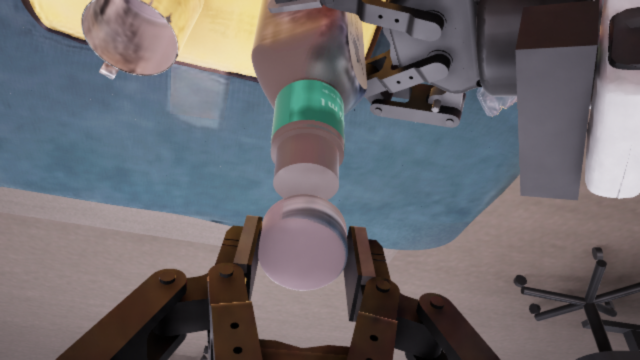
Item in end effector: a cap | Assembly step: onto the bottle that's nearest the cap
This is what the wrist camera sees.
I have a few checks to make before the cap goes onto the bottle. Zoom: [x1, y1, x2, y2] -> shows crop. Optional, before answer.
[220, 130, 400, 310]
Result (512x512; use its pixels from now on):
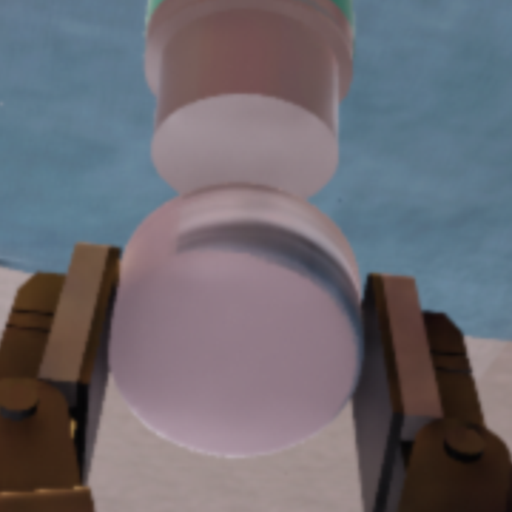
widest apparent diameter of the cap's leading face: 241 px
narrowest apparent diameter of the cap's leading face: 202 px
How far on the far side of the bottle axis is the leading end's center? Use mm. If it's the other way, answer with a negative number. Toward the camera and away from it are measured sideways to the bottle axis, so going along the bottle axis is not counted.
8.2
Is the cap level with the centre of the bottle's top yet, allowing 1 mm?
no
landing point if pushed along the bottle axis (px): (244, 186)
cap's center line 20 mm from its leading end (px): (235, 360)
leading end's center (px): (239, 286)
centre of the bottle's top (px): (245, 156)
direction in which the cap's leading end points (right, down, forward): [0.00, -0.45, 0.89]
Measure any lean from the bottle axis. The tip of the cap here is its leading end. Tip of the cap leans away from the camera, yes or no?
Yes
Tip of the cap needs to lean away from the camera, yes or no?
No
